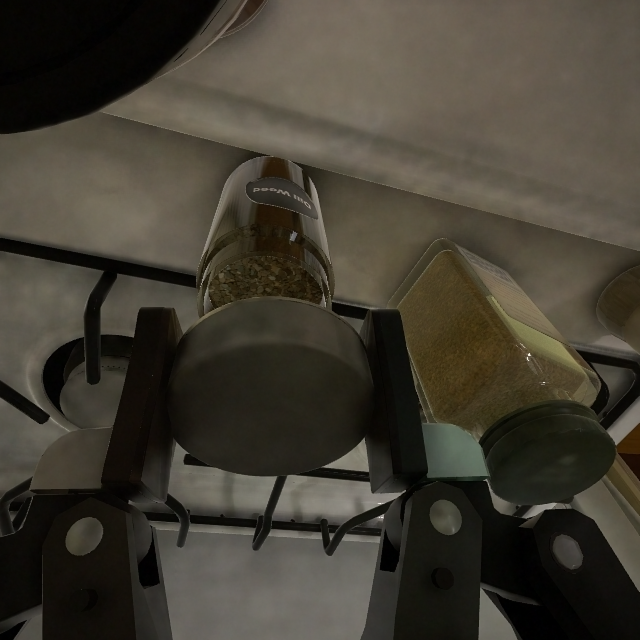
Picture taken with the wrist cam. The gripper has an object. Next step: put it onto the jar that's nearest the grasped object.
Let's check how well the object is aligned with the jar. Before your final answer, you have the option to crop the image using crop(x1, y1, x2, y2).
crop(70, 60, 440, 430)
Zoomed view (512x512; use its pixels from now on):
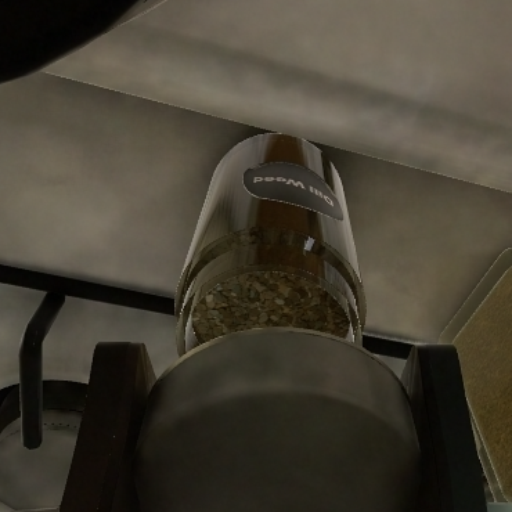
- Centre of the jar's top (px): (270, 347)
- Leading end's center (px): (281, 433)
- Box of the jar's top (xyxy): [176, 263, 363, 417]
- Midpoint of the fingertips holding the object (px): (281, 359)
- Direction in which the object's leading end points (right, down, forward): [-0.08, -0.62, 0.78]
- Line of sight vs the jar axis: 35°
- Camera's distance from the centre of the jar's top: 12.6 cm
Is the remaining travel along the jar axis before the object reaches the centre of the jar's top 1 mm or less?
No
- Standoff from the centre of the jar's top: 29.2 mm
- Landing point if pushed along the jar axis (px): (283, 338)
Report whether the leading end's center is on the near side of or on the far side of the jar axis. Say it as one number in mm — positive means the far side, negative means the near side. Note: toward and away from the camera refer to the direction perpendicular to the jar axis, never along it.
-2.5
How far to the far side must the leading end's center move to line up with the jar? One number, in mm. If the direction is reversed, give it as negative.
2.5
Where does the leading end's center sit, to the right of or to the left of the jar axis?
Right
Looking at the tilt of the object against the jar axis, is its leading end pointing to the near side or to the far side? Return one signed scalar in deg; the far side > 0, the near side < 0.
-3
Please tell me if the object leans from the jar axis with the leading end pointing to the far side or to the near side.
Near side
